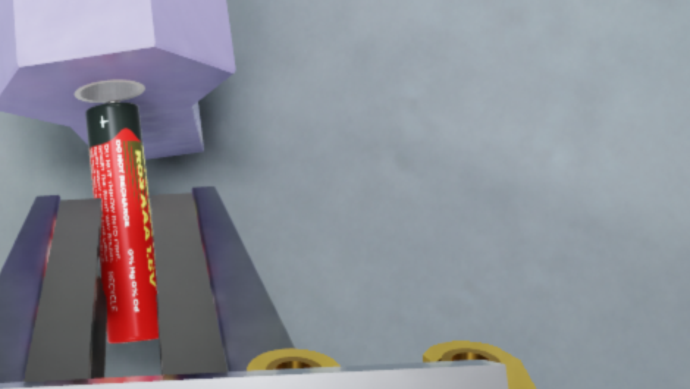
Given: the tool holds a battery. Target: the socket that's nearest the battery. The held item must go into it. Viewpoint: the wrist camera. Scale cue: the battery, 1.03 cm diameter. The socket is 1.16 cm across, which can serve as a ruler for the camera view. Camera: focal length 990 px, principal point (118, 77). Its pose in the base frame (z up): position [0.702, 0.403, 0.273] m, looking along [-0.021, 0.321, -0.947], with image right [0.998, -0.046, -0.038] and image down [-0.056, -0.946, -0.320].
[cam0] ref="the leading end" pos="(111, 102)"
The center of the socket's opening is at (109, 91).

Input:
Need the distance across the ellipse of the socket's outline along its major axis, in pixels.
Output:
60 px

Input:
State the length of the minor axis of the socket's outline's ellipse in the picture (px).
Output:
19 px

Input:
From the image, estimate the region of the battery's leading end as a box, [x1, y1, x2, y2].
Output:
[84, 96, 137, 109]

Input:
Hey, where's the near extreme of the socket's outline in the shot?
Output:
(108, 82)

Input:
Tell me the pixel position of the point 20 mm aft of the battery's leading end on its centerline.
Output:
(122, 207)

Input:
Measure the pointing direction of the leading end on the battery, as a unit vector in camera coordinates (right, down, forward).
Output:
[-0.10, -0.97, 0.24]

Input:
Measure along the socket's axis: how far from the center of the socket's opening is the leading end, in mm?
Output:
2 mm

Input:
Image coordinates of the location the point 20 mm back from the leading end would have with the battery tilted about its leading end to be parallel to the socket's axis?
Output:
(120, 205)

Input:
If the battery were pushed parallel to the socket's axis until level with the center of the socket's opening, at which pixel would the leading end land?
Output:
(110, 90)

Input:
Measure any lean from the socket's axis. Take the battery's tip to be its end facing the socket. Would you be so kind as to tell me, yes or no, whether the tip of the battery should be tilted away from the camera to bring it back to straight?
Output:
Yes

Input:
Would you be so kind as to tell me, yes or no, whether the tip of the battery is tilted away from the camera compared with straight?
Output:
No

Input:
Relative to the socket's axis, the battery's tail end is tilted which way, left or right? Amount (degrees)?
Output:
right, 1°

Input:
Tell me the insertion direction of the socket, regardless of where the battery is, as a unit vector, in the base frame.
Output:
[-0.04, 1.00, 0.00]

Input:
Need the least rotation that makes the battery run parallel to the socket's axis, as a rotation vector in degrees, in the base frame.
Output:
[-5, 0, -1]

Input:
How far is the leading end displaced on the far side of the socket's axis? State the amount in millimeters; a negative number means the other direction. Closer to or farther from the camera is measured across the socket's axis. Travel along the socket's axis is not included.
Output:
0
